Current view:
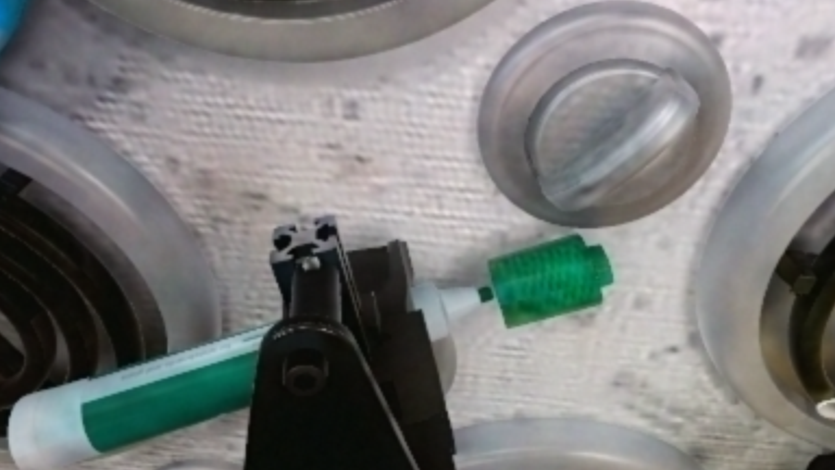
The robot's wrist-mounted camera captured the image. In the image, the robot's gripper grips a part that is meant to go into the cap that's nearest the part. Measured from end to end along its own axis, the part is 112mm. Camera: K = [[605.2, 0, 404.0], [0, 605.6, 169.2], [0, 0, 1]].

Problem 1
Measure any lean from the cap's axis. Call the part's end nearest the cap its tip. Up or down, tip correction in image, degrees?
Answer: Down 2°

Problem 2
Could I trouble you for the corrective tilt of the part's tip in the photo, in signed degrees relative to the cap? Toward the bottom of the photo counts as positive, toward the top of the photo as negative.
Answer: +2°
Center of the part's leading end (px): [491, 292]
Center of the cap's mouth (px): [496, 294]
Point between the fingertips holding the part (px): [363, 312]
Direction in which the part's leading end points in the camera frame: [0.96, -0.27, 0.10]
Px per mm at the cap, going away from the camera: 0.0

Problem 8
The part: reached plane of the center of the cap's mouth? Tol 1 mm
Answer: Yes
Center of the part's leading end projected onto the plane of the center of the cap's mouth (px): [495, 291]
